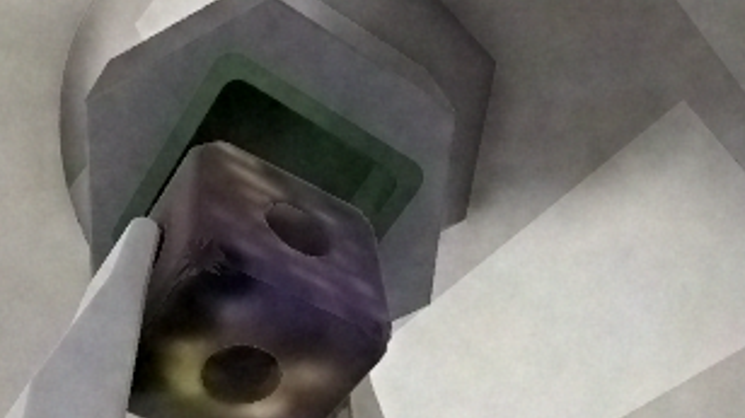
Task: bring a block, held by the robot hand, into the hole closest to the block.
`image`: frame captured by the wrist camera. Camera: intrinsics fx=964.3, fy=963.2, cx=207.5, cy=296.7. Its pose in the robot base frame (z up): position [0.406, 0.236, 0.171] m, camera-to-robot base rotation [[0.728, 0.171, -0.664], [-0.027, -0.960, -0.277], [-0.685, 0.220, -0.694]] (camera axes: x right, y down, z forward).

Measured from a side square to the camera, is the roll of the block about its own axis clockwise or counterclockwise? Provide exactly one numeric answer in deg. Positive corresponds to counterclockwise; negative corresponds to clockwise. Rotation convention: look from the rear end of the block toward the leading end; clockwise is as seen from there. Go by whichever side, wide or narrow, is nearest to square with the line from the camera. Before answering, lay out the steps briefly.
Across its leading end, its midline runs from (156, 201) to (320, 279)
Square to the camera, that would run from (145, 242) to (336, 240)
So it's rolled about 31° clockwise
Answer: -31
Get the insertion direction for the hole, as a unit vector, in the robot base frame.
[-0.64, 0.18, -0.75]
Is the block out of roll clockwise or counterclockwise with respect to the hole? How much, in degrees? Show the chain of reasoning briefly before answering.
Across its leading end, its midline runs from (156, 201) to (320, 279)
Matched to the hole, that would run from (157, 199) to (319, 280)
So it's rolled about 1° counterclockwise
Answer: counterclockwise, 1 degree
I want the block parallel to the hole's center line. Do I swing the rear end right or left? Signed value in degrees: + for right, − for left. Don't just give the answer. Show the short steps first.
Leading end at (240, 241)
30 mm back along its center line: (241, 356)
If it were straight, that would be at (238, 320)
The difference has a component of 3.0 px right
At about 6.67 px/mm, that's 3.0 / 6.67 = 0.4 mm
Its rear end leans asin(0.4 / 30) = 1° that way, so its leading end points left
Answer: -1
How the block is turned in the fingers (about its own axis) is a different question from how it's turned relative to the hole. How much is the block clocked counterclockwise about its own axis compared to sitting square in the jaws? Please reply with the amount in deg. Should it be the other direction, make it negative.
1
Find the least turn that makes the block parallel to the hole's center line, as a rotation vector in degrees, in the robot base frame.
[-10, -1, 8]
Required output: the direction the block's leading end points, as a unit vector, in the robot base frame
[-0.61, 0.39, -0.69]
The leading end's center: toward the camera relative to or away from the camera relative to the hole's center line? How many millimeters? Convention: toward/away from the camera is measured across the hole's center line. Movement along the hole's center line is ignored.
toward, 0.3 mm
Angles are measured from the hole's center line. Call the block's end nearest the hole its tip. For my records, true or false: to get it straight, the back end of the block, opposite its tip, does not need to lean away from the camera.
True
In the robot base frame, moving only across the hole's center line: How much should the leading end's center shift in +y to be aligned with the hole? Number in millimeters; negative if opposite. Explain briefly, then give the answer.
Move right ≈ 4.3 mm, along [0.76, -0.02, -0.65]
Move away from the camera ≈ 0.3 mm, along [-0.13, -0.98, -0.12]
y: 4.3 × -0.02 + 0.3 × -0.98 = -0.4 mm
Answer: -0.4
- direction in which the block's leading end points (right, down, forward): [0.02, -0.63, 0.78]
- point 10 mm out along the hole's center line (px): (264, 228)
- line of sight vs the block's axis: 36 degrees
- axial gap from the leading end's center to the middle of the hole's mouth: 16.9 mm
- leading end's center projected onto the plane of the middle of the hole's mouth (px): (241, 207)
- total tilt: 13 degrees
